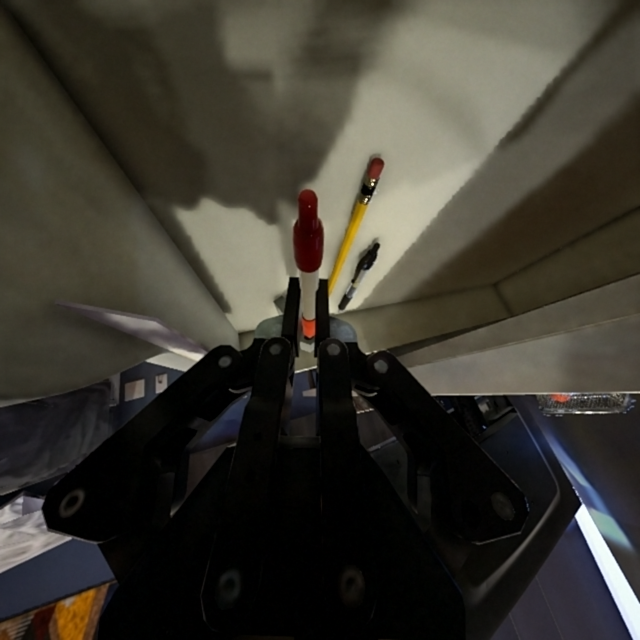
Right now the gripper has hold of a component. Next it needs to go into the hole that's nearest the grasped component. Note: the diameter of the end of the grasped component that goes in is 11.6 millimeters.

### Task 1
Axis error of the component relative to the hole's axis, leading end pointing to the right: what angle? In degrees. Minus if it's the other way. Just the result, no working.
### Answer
+0.1
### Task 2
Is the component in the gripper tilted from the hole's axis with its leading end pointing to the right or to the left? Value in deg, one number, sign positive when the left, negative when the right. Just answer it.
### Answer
-0.1
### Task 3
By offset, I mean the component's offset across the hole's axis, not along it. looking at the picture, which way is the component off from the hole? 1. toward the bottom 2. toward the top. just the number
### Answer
1
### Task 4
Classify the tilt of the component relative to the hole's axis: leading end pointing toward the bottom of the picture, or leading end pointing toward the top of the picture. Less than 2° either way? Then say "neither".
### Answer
neither
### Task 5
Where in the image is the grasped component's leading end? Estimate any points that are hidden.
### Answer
(309, 335)
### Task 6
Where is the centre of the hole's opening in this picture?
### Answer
(308, 334)
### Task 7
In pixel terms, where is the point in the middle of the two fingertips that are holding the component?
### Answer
(308, 290)
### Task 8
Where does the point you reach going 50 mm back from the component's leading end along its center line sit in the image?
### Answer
(309, 317)
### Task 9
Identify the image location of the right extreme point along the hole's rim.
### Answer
(314, 334)
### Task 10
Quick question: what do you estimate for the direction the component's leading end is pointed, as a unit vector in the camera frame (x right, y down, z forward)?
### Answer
[-0.05, 0.34, 0.94]
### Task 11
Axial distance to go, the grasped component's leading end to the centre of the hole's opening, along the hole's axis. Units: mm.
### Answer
Unclear at this size: roughly 0 to 18 mm. A closer look would settle it.
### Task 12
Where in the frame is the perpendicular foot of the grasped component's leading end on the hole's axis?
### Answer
(308, 331)
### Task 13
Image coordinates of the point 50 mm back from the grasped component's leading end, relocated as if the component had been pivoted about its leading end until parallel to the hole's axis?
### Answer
(309, 318)
